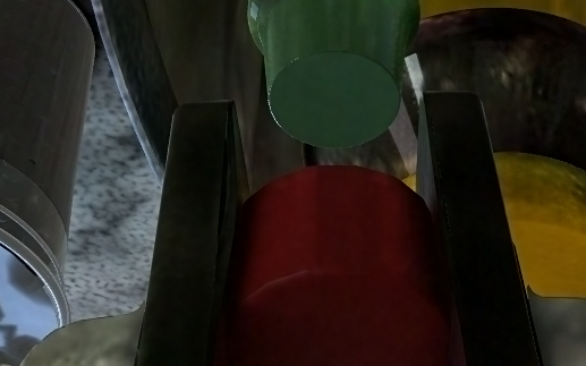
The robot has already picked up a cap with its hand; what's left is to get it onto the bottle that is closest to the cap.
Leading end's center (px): (334, 241)
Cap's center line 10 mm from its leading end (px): (336, 313)
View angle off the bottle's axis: 42 degrees
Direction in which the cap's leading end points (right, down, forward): [-0.01, -0.61, 0.80]
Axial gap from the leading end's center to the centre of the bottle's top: 25.1 mm
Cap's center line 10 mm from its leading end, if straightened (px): (334, 318)
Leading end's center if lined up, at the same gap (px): (334, 252)
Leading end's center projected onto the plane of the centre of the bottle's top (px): (334, 91)
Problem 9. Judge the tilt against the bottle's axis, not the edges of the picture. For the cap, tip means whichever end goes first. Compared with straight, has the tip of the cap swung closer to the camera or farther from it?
farther
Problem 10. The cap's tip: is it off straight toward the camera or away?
Away, by 4°.
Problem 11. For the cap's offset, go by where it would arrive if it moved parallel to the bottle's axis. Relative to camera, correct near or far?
Far
